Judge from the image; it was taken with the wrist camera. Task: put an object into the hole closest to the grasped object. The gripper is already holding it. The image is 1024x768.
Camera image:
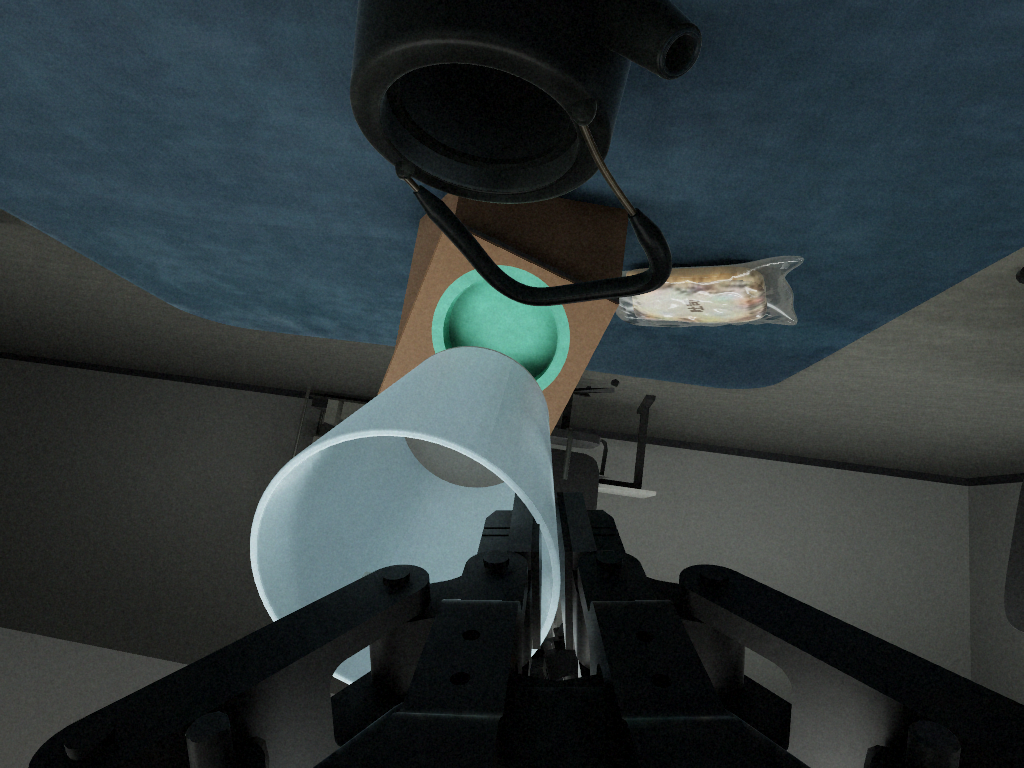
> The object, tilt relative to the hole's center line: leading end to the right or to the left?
left
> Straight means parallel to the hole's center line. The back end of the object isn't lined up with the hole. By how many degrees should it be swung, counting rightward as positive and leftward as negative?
-3°
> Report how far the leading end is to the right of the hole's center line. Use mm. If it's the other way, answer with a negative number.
5.8
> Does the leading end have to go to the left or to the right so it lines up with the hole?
left
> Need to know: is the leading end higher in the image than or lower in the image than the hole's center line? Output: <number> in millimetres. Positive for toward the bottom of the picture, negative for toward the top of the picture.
14.5
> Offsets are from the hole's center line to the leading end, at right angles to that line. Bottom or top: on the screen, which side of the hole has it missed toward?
bottom
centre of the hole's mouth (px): (499, 336)
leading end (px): (472, 419)
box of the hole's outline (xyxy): [443, 277, 557, 391]
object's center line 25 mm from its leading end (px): (461, 443)
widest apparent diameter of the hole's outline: 117 px
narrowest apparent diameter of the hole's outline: 111 px
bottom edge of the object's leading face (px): (474, 488)
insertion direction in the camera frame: [0.16, -0.29, 0.94]
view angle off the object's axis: 23°
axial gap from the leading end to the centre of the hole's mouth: 93.2 mm
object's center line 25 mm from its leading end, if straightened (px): (457, 443)
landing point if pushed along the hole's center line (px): (509, 362)
